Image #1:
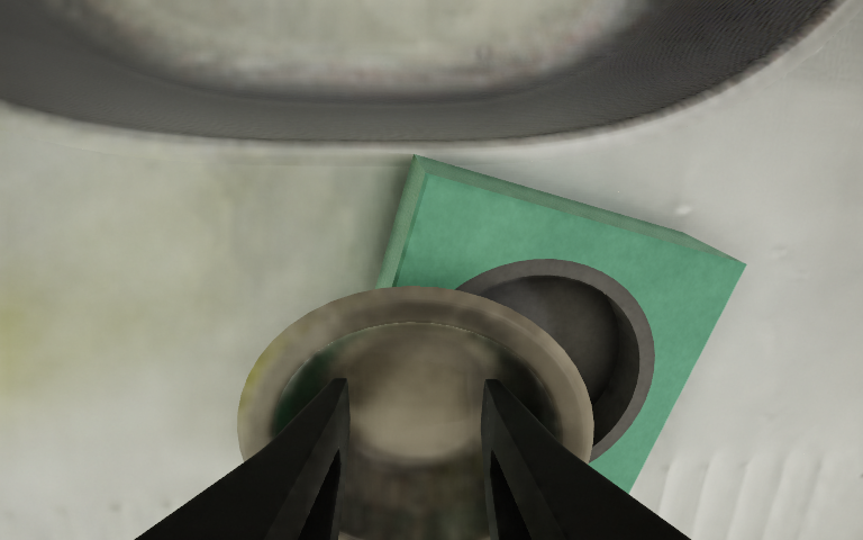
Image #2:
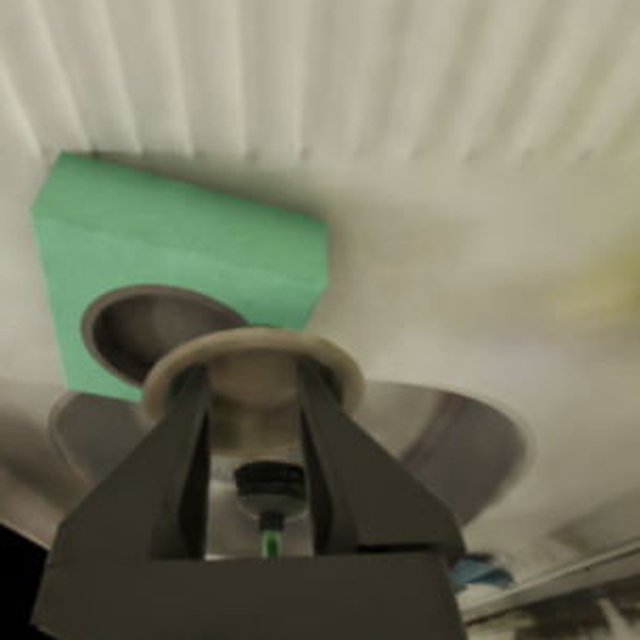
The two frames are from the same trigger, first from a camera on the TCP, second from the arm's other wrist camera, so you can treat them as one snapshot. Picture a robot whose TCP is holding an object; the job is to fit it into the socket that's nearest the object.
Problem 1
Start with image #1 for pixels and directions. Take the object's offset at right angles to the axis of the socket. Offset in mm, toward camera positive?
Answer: 10.2 mm

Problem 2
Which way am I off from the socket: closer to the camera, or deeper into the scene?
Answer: Closer to the camera.
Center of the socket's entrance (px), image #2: (173, 351)
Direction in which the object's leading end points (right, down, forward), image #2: [-0.05, -0.81, 0.59]
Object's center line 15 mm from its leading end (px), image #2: (253, 400)
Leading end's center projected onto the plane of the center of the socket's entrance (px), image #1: (416, 383)
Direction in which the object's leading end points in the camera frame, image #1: [0.00, -0.41, 0.91]
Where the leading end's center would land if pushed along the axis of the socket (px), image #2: (252, 356)
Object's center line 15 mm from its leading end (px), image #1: (415, 439)
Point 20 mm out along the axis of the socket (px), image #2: (163, 400)
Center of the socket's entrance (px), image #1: (530, 382)
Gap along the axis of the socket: 3.6 mm
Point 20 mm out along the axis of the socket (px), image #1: (559, 435)
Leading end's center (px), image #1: (417, 392)

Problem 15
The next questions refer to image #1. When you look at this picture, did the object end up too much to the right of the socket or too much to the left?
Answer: left

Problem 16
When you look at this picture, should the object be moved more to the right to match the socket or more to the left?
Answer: right
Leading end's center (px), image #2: (251, 364)

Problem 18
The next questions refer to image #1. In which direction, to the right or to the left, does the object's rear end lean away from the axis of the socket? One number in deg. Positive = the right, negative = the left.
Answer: -8

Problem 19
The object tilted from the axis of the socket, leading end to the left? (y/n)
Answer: No

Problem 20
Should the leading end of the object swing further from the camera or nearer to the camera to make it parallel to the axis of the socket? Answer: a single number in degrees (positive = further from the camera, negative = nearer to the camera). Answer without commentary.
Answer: +1
